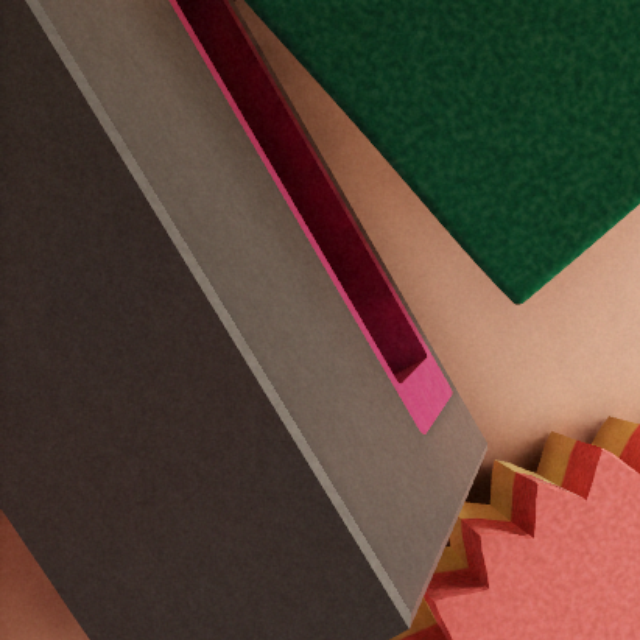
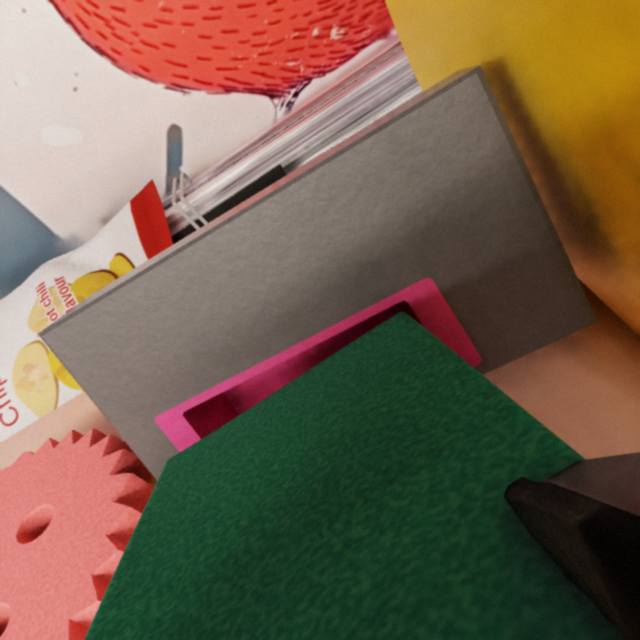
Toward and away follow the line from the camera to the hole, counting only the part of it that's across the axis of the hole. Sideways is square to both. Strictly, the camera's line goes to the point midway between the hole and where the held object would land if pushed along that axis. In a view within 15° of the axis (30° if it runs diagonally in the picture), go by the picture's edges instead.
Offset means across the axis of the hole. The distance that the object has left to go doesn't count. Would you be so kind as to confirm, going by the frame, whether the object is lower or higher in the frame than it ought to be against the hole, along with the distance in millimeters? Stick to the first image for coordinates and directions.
Higher, 0.8 mm

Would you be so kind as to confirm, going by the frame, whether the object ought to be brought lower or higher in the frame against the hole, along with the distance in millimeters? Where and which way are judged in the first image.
Lower, 0.8 mm

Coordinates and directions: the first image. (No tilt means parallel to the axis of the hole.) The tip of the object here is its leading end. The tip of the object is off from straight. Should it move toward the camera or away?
toward

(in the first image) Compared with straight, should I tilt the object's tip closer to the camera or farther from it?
Closer to the camera.

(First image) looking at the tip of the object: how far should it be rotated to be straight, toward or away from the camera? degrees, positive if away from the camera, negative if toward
-3°

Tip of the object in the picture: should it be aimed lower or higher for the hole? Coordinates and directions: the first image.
higher

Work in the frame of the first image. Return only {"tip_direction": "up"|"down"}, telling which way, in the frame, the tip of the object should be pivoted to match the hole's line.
{"tip_direction": "up"}

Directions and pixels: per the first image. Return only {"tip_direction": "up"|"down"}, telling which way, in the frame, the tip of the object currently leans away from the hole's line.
{"tip_direction": "down"}
